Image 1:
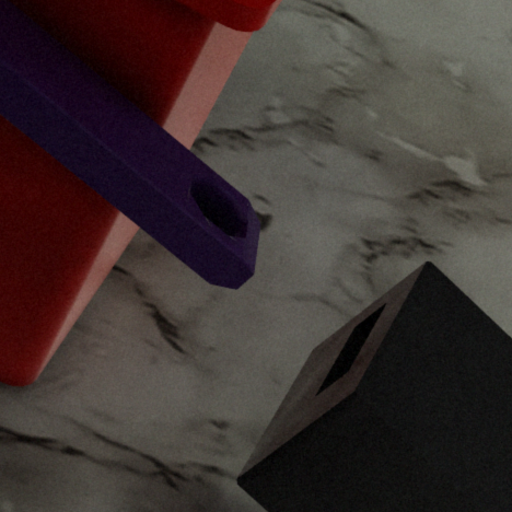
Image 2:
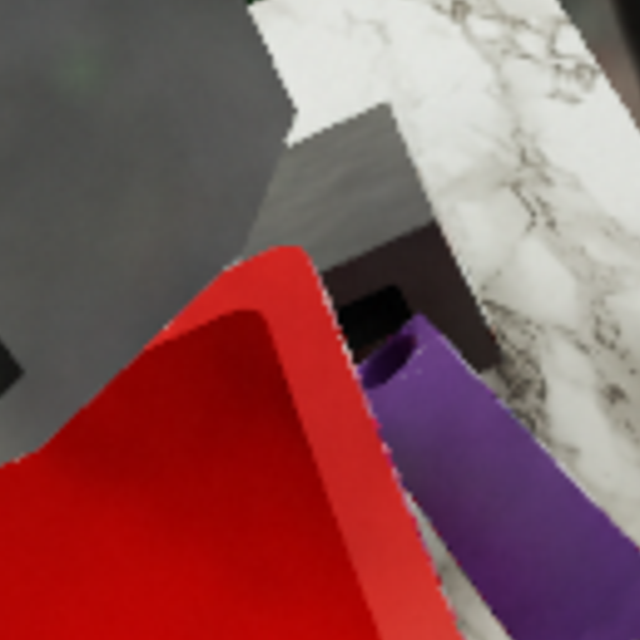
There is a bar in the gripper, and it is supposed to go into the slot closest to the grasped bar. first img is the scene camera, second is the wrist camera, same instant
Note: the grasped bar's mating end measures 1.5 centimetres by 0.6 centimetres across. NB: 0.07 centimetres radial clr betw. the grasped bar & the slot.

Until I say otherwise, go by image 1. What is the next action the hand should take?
Tilt the bar's back end 3° toward the top of the picture and 9° further from the camera, pivoting on its leading end. Turn it 15° clockwise, as seen from its back end. Move the bar 4 mm further from the camera. Then guide it straight in.
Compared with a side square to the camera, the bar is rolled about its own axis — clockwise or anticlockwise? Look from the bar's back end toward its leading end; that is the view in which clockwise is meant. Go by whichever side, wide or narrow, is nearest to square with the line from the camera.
clockwise
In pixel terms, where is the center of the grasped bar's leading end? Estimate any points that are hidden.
[249, 257]
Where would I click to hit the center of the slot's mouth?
[351, 348]
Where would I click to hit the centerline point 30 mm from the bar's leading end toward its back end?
[74, 114]
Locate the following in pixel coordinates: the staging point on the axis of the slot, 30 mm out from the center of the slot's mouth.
[188, 197]
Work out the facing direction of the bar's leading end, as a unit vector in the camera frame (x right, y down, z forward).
[0.72, 0.59, 0.36]
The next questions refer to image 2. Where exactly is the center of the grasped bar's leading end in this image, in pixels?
[386, 357]
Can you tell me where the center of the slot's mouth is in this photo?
[355, 325]
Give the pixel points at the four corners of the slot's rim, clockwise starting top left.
[294, 328], [395, 282], [416, 322], [316, 368]
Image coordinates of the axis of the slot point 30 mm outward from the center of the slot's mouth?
[380, 419]
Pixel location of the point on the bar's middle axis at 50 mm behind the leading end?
[497, 497]
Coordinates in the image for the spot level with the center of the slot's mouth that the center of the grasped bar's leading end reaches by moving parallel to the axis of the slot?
[370, 301]
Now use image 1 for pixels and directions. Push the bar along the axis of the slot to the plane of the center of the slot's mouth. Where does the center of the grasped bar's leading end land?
[354, 355]
